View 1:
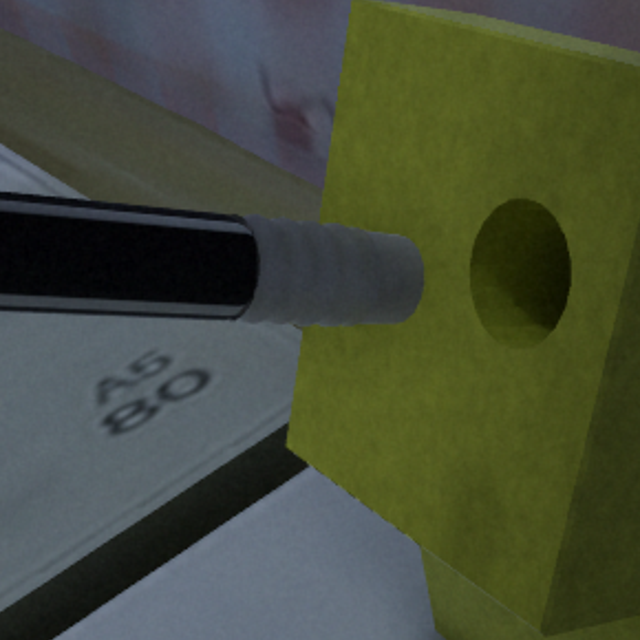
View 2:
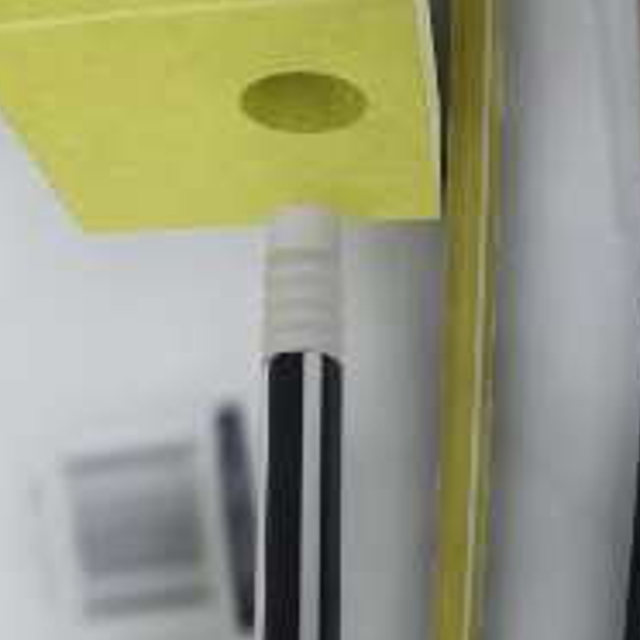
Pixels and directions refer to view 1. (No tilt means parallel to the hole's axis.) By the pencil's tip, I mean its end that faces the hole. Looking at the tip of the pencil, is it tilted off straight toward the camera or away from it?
Away
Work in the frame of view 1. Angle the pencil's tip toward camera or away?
toward
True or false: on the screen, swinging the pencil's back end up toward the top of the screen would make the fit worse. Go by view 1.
True
